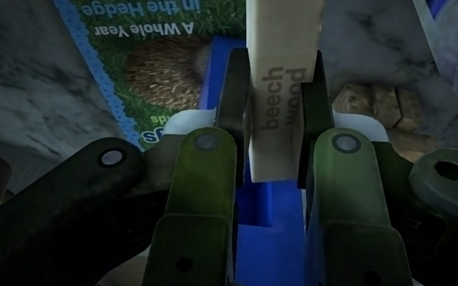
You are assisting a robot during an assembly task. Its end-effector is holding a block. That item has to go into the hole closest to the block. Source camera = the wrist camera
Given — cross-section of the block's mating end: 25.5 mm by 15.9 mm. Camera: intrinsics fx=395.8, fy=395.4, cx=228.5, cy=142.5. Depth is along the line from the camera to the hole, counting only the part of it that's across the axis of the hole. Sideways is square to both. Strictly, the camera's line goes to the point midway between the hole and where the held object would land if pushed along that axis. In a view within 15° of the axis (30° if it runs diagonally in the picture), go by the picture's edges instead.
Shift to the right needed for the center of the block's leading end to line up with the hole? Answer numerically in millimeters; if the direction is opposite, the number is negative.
0
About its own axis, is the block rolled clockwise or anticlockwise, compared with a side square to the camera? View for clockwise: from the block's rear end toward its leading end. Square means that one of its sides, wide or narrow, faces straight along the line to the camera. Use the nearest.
anticlockwise
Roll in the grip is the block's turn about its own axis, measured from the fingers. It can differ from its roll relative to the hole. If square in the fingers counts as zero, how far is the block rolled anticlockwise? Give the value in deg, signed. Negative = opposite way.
7
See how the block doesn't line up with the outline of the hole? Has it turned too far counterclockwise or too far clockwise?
counterclockwise
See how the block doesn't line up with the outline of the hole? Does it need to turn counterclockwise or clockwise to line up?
clockwise
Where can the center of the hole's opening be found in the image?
(249, 192)
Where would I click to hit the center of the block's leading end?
(270, 153)
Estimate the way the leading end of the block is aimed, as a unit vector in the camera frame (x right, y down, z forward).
[0.07, 0.67, 0.74]
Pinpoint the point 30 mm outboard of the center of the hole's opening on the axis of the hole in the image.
(270, 153)
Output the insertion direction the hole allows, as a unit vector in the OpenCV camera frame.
[-0.21, 0.56, 0.80]
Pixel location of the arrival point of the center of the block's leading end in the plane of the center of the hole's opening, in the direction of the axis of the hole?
(249, 192)
